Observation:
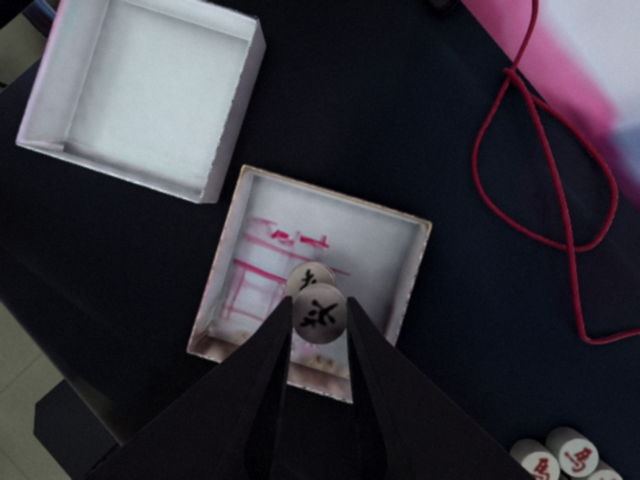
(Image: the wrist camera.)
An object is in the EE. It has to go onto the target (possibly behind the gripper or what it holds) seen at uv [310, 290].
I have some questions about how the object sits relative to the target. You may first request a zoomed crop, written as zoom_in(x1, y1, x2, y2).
zoom_in(250, 240, 380, 370)
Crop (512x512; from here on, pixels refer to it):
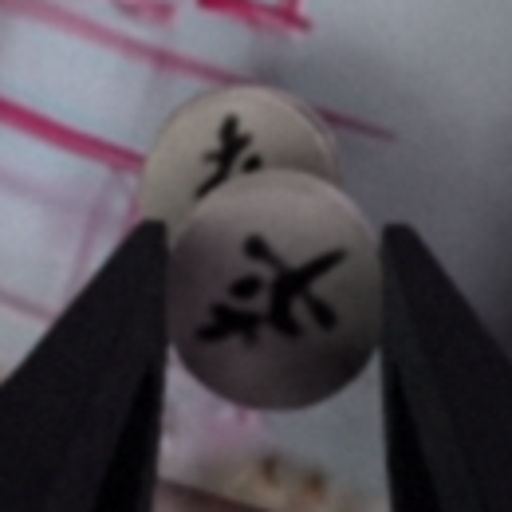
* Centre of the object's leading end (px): (275, 272)
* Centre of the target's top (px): (236, 197)
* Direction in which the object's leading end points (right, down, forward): [0.01, -0.02, 1.00]
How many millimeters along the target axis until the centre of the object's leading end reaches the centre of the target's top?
Can't tell exactly when looking along the axis: probably 0 to 9 mm. A look from the side would settle it.
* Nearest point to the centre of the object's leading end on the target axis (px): (234, 207)
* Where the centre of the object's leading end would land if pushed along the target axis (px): (276, 258)
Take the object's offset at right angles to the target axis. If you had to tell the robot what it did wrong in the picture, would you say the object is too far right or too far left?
I'd say it's too far right.
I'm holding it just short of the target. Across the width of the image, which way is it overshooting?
To the right.
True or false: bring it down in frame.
False
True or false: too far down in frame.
True
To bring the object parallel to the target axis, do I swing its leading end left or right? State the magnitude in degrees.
0°
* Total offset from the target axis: 9.6 mm
